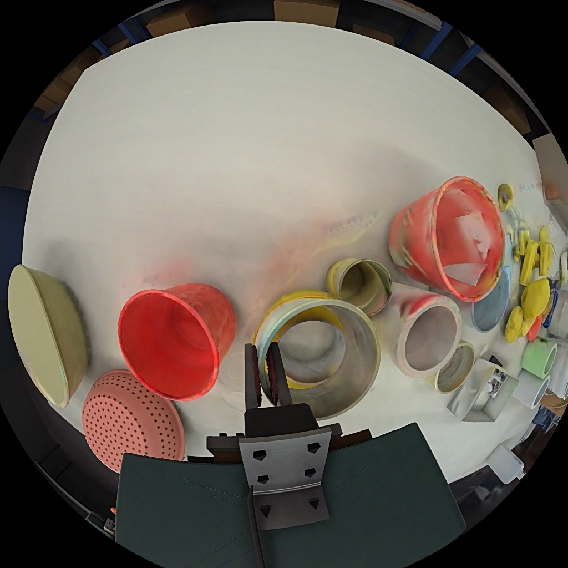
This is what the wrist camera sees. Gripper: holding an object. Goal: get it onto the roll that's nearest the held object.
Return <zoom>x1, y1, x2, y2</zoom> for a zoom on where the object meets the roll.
<zoom>210, 160, 480, 430</zoom>
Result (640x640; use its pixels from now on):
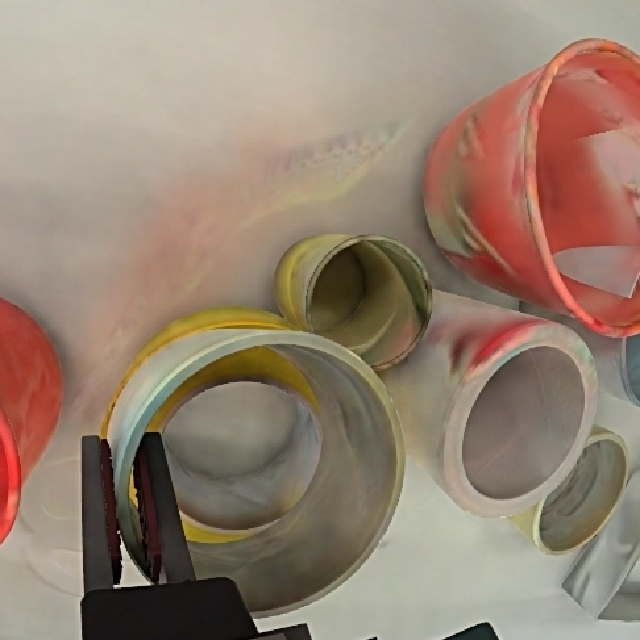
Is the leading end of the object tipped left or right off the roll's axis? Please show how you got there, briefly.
Leading end at (225, 445)
50 mm back along its center line: (270, 484)
If it were straight, that would be at (239, 514)
The difference has a component of 37.6 px right
At about 3.43 px/mm, that's 37.6 / 3.43 = 11.0 mm
Its back end leans asin(11.0 / 50) = 13° that way, so its leading end points left
Answer: left
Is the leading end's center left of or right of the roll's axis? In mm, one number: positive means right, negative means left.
-5.1
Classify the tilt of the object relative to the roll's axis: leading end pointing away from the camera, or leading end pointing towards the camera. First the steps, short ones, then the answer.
Leading end at (225, 445)
50 mm back along its center line: (270, 484)
If it were straight, that would be at (239, 514)
The difference has a component of 19.0 px towards the camera
At about 2.82 px/mm, that's 19.0 / 2.82 = 6.7 mm
Its back end leans asin(6.7 / 50) = 8° that way, so its leading end points away from the camera
Answer: away
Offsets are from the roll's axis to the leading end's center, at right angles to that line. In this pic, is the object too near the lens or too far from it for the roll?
Too near
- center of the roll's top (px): (241, 461)
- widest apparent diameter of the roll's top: 279 px
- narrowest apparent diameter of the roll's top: 246 px
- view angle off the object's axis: 21 degrees
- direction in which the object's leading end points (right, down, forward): [-0.17, 0.06, 0.98]
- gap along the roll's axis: 38.3 mm
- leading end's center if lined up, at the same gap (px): (251, 502)
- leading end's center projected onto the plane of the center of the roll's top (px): (218, 411)
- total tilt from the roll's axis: 15 degrees
